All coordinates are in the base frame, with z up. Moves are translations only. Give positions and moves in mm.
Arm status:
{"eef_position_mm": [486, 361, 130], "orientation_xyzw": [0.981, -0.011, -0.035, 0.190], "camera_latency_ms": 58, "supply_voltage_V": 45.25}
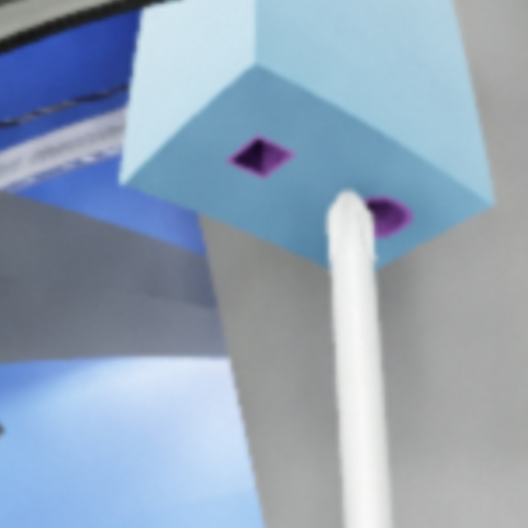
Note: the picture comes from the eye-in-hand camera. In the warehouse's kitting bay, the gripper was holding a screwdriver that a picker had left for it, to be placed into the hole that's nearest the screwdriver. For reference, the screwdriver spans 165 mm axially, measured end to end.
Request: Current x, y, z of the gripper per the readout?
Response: [486, 361, 130]
